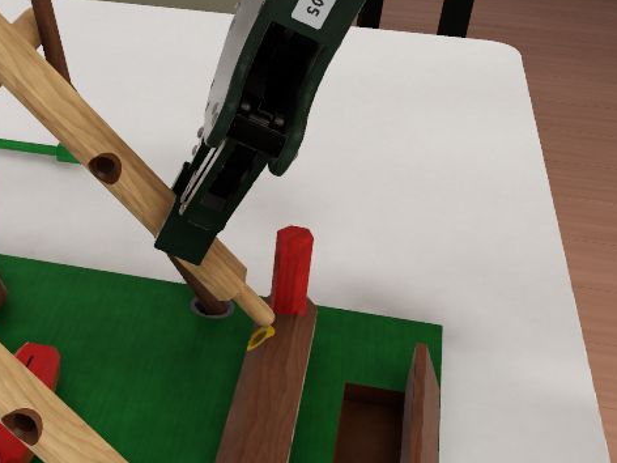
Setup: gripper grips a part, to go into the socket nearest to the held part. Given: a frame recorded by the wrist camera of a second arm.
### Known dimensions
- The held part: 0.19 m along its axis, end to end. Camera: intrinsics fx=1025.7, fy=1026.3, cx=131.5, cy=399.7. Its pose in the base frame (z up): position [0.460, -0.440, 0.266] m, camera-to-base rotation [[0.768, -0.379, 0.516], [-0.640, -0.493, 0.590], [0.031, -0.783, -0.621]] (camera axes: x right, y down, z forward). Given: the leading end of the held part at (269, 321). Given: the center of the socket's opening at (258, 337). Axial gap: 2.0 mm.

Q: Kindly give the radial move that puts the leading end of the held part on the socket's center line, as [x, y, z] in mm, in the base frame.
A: [-5.2, 2.1, -5.1]

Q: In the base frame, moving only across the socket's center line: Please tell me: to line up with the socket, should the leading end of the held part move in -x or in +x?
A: -x

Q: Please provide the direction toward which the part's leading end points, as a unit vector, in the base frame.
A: [0.51, -0.48, -0.71]

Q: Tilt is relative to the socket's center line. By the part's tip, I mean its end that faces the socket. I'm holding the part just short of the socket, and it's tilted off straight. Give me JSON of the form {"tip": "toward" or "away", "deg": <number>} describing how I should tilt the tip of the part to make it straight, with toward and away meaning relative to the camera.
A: {"tip": "toward", "deg": 8}
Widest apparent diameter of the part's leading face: 18 px
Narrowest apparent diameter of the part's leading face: 8 px
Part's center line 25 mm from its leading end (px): (228, 280)
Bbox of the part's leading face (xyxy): [262, 314, 276, 328]
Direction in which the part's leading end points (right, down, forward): [0.68, 0.60, 0.42]
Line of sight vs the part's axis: 62°
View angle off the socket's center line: 71°
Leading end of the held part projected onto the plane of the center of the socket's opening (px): (272, 324)
